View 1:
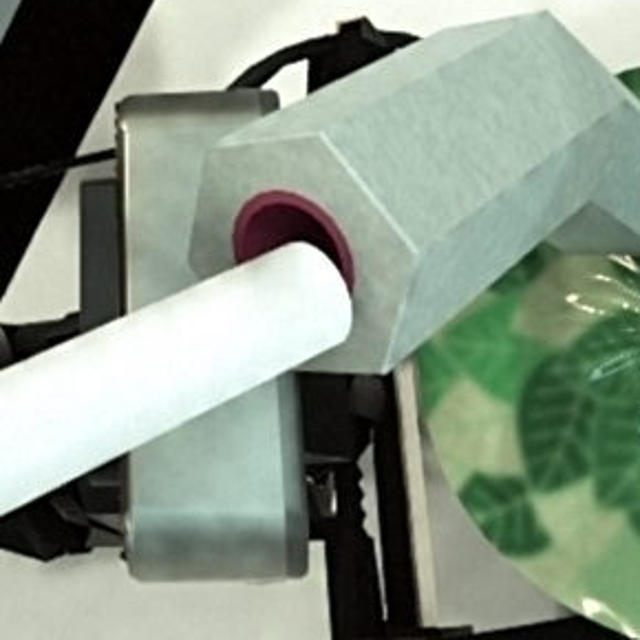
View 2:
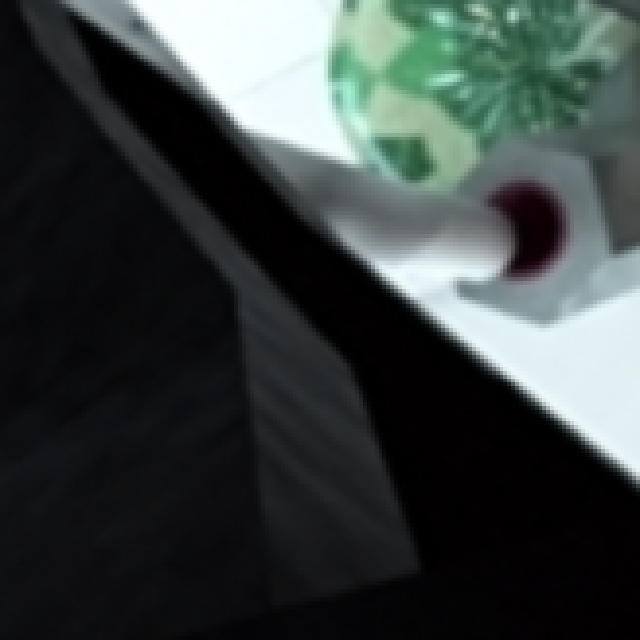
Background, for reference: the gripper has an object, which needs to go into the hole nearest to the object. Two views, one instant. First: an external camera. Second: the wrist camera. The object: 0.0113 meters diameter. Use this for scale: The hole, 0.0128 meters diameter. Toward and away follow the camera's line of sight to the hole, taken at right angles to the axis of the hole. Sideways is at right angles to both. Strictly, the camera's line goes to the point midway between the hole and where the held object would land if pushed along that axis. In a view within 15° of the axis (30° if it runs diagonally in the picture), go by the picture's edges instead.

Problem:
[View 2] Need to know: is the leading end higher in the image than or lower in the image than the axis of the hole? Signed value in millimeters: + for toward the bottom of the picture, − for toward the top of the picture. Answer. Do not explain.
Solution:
0.3
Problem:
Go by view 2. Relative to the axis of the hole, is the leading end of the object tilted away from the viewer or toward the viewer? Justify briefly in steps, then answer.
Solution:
Leading end at (480, 242)
50 mm back along its center line: (363, 218)
If it were straight, that would be at (283, 282)
The difference has a component of 80.6 px toward the viewer
At about 6.99 px/mm, that's 80.6 / 6.99 = 11.5 mm
Its back end leans asin(11.5 / 50) = 13° that way, so its leading end points away from the viewer
Answer: Away
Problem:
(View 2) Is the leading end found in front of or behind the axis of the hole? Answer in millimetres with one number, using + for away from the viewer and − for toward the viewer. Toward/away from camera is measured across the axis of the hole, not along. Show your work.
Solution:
View 2: leading end at (480, 242), hole at (521, 230)
View 1: leading end at (312, 294), hole at (291, 258)
Let g be the gap along the axis, d the offset away from view 2's camera, and s the offset downward in view 2
s ≈ 0.3 mm
In view 2 it looks 6.5 mm out along the axis: 0.45 g + 0.9 d = 6.5
In view 1 it looks 0.2 mm out along the axis: 0.67 g - 0.41 d - 0.62 s = 0.2
Solving: g = 3.8 mm, d = 5.3 mm
Answer: 5.3
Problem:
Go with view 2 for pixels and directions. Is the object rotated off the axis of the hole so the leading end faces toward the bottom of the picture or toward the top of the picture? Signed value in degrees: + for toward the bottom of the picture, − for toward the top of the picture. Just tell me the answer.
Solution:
7
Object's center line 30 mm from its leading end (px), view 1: (68, 409)
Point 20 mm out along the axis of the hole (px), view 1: (175, 334)
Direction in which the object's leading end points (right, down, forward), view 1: [0.81, -0.30, 0.50]
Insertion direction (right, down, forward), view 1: [0.64, -0.31, 0.70]
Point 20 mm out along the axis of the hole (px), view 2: (458, 245)
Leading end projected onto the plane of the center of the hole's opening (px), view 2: (491, 240)
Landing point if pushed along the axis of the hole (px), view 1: (332, 280)
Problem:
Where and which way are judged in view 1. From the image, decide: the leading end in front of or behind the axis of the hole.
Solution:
In front
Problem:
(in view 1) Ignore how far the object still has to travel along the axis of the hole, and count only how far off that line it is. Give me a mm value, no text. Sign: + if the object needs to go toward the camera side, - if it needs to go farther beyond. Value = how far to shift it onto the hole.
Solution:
-3.1
